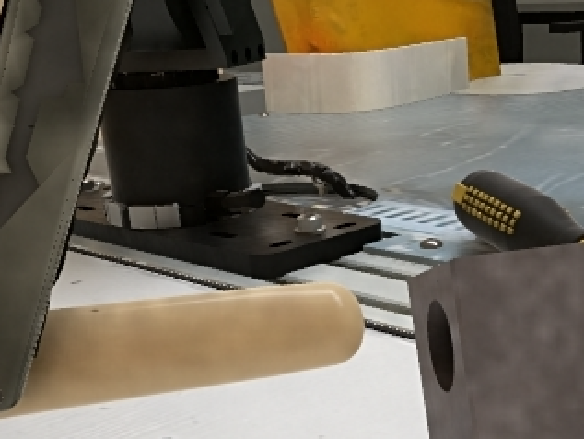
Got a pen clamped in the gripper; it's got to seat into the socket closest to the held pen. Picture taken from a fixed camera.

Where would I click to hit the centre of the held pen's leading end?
(361, 319)

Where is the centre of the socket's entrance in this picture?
(440, 345)

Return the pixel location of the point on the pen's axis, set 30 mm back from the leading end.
(113, 352)

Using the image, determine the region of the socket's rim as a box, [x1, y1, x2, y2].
[427, 299, 454, 392]

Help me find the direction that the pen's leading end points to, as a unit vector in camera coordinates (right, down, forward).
[0.96, -0.15, 0.24]

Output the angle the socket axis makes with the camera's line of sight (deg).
75°

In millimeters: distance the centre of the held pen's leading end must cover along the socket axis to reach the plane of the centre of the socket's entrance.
12 mm

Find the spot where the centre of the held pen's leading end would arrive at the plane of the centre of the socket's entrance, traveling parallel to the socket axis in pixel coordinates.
(450, 308)

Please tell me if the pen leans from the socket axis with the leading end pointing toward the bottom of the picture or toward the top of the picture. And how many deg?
0°

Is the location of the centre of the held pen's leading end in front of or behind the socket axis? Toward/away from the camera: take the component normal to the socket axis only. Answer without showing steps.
In front

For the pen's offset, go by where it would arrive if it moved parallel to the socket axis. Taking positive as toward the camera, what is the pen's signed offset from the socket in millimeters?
+7 mm
